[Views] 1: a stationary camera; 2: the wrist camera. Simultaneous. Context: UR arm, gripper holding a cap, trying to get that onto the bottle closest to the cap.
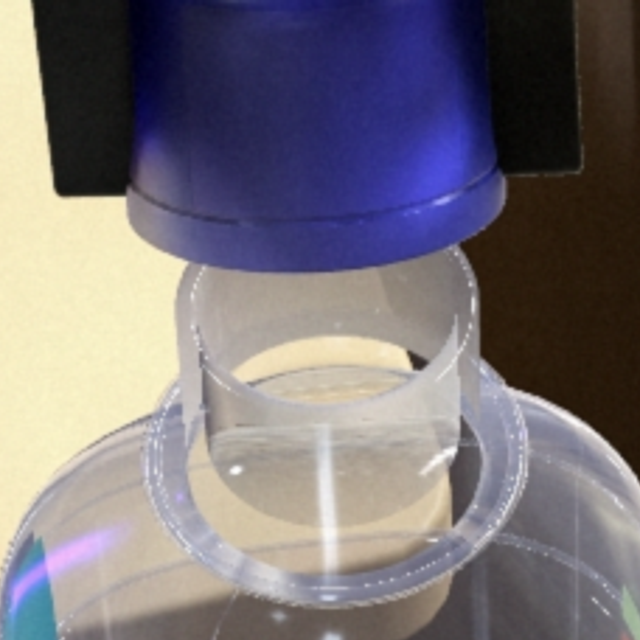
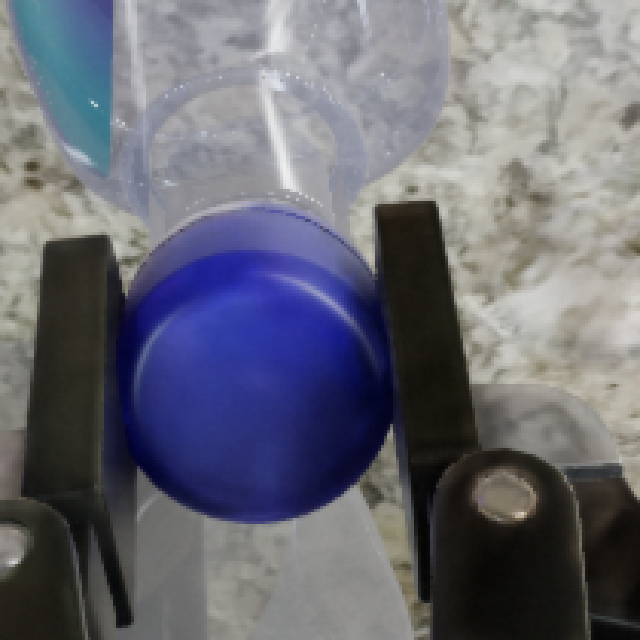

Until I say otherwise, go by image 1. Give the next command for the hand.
Swing the cap's back end 27 degrees toward the camera, pivoting on its leading end. Then push it straight on.
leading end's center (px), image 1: [316, 206]
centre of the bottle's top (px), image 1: [326, 304]
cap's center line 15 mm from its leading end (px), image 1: [307, 30]
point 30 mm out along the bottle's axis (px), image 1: [313, 50]
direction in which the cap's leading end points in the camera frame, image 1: [0.07, 0.91, 0.40]
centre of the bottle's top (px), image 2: [252, 265]
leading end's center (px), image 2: [254, 328]
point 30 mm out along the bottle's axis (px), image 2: [269, 452]
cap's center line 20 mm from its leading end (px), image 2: [252, 387]
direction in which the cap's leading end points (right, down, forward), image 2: [0.05, -0.20, 0.98]
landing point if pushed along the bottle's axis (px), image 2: [248, 262]
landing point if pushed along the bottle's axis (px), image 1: [321, 299]

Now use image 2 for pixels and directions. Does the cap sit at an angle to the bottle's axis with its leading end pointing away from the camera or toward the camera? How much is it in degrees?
away, 27 degrees

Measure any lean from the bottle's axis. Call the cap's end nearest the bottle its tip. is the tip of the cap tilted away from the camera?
yes

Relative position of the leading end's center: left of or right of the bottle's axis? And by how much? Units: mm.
0 mm
